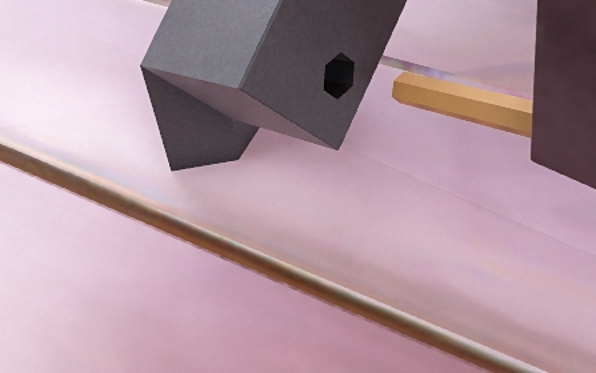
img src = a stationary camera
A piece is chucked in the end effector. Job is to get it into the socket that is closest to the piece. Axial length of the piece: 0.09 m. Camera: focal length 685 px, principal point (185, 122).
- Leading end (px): (401, 87)
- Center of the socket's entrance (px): (339, 75)
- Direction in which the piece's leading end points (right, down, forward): [-0.58, -0.24, 0.78]
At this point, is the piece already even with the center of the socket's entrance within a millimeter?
No
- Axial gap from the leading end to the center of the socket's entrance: 11.4 mm
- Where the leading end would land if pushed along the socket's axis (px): (358, 79)
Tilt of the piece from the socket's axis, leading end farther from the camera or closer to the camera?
Closer
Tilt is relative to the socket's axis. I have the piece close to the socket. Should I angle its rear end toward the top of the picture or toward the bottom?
Top
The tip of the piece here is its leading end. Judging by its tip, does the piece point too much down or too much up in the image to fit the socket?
up
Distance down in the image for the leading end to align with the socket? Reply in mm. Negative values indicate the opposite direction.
-0.1
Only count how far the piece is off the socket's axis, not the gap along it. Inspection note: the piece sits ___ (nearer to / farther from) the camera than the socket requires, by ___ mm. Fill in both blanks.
Farther from, 5.9 mm
